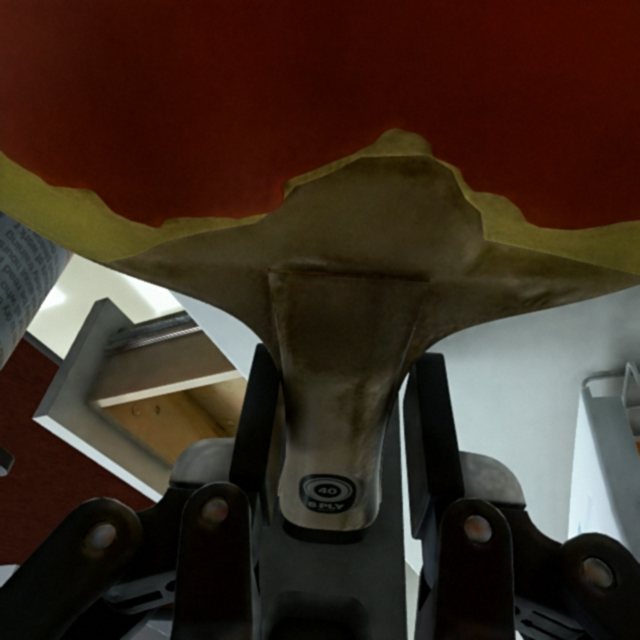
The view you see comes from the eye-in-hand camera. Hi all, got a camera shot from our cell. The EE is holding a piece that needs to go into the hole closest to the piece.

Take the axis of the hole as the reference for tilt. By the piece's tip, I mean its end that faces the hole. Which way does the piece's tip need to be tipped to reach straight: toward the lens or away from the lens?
Toward the lens, by 2°.
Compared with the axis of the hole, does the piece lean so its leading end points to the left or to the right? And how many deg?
1° right
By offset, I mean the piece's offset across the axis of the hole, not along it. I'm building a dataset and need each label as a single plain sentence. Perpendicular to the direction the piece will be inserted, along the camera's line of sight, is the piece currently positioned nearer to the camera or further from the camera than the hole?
It is positioned nearer to the camera.
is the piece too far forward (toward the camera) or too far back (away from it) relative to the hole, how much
too far forward, 3.7 mm
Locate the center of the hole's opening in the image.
[325, 506]
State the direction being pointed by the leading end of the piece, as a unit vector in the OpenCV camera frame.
[-0.04, 0.65, 0.75]
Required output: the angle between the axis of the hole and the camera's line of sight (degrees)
23
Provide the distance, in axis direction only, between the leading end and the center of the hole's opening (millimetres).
20.3
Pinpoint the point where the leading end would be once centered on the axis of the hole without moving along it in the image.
[329, 481]
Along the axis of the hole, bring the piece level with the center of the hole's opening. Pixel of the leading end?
[325, 517]
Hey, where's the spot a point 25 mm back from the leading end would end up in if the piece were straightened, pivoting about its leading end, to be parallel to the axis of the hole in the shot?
[335, 456]
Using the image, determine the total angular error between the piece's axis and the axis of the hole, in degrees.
2
